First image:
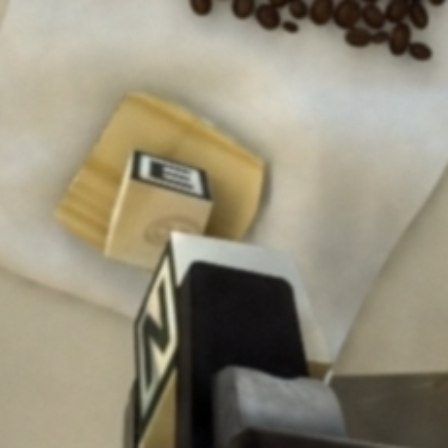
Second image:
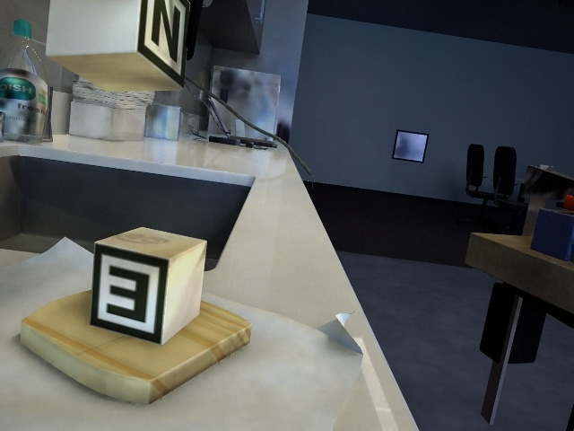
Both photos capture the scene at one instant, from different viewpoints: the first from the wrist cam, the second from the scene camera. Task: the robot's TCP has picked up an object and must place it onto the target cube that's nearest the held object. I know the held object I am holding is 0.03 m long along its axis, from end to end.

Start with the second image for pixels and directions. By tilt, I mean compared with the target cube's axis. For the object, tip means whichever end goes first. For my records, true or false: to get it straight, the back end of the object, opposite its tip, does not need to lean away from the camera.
True
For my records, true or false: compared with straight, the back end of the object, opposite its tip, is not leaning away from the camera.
False
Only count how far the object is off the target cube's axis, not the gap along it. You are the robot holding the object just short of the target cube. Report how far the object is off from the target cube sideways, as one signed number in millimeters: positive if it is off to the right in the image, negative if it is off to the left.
-15.0 mm
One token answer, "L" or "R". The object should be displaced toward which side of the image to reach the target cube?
R
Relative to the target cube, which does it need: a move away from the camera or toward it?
away
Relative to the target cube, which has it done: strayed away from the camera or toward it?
toward
